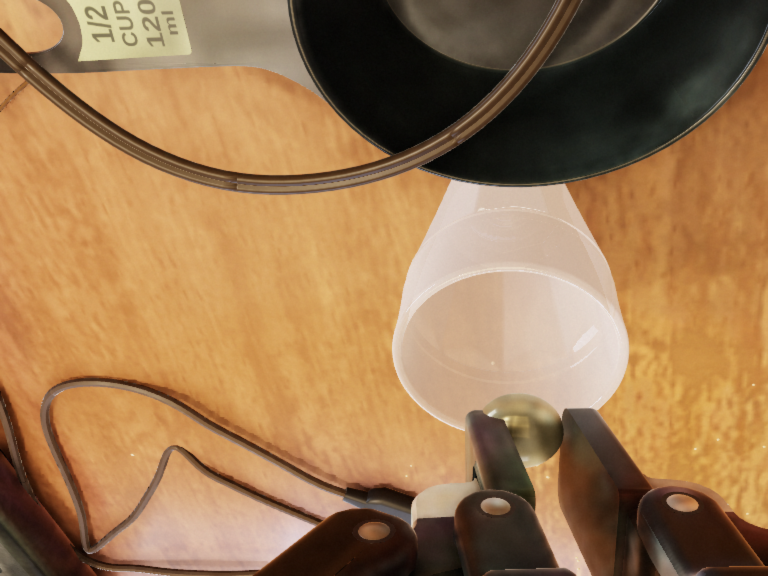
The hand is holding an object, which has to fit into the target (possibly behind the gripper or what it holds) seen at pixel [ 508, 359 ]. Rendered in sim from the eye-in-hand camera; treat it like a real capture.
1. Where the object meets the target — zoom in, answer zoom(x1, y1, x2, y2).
zoom(340, 150, 720, 530)
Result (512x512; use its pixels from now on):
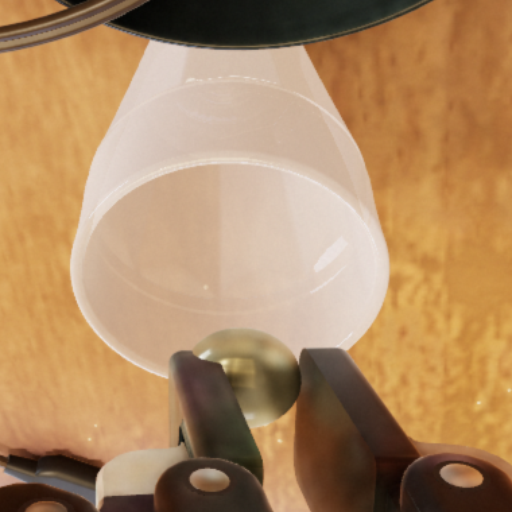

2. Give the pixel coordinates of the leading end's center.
(241, 362)

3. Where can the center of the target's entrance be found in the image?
(227, 282)

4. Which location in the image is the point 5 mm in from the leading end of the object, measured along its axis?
(241, 386)

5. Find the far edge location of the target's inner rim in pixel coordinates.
(229, 382)

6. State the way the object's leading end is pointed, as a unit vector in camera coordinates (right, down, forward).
[0.13, -0.57, 0.81]

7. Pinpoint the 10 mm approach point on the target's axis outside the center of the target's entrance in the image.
(227, 326)

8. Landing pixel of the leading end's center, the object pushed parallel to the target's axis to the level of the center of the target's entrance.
(239, 284)

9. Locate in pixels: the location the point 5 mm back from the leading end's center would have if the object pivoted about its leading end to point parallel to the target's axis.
(242, 387)

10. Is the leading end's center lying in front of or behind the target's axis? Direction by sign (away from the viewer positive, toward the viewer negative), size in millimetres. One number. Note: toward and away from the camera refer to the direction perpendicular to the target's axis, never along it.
0.6

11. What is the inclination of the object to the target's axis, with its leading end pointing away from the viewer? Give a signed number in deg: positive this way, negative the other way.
3

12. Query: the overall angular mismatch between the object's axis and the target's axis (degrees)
3 degrees
